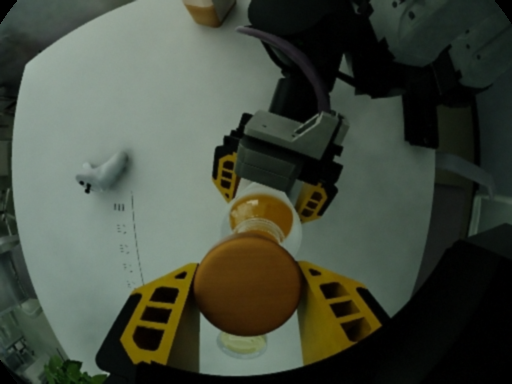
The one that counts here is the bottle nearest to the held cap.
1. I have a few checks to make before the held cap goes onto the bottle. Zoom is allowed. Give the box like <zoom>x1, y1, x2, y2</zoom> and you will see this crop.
<zoom>180, 180, 330, 330</zoom>
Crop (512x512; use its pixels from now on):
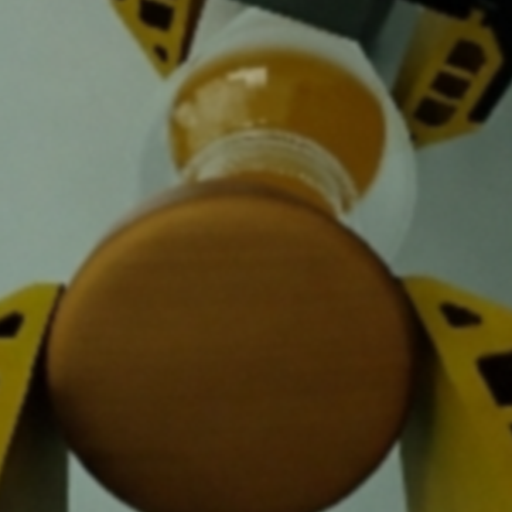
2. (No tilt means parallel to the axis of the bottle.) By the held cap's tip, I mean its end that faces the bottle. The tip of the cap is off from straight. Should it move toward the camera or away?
toward
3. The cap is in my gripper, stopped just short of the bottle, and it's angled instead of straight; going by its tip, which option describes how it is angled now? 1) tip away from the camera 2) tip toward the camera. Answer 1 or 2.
1
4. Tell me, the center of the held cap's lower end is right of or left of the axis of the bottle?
Left
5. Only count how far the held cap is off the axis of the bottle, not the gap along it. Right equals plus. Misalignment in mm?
-3 mm
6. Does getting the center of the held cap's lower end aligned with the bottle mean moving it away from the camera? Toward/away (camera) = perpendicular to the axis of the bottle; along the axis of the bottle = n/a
No
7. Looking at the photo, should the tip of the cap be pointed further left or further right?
It should be pointed further right.
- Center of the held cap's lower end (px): [225, 325]
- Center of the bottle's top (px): [259, 254]
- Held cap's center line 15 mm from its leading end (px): [231, 355]
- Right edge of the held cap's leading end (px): [370, 344]
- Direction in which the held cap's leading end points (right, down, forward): [-0.10, 0.10, 0.99]
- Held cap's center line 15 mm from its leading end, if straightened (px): [214, 375]
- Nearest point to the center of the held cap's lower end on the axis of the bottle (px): [254, 280]
